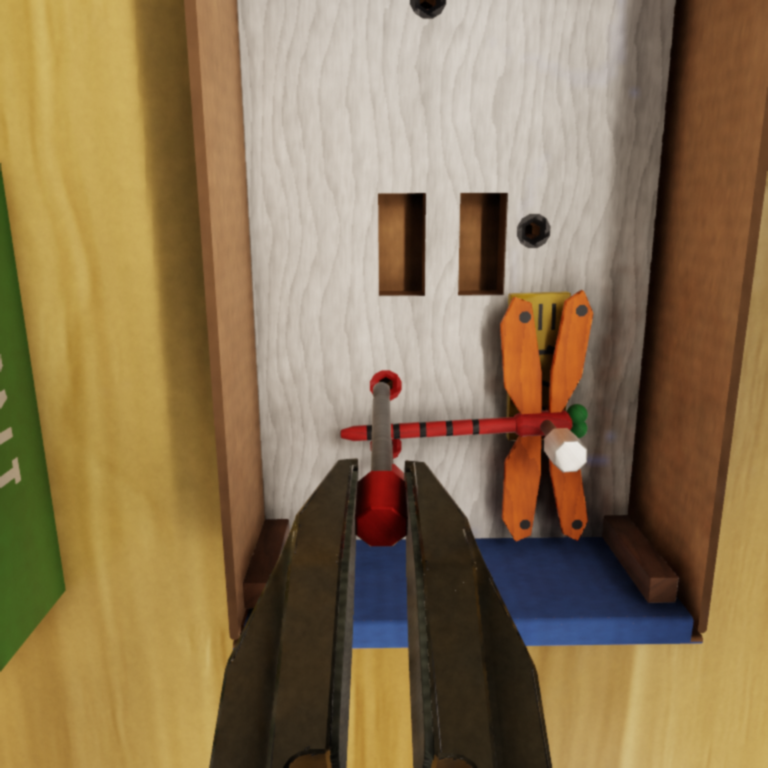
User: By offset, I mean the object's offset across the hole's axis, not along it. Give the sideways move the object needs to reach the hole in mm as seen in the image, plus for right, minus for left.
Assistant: +2 mm
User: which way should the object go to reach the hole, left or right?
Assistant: right
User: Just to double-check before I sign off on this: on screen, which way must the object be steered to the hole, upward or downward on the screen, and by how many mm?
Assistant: Downward, 14 mm
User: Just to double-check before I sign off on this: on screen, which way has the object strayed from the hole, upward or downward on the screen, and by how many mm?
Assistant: Upward, 14 mm
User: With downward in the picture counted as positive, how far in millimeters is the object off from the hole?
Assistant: -14 mm
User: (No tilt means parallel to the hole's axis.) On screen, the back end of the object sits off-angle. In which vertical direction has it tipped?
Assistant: Down
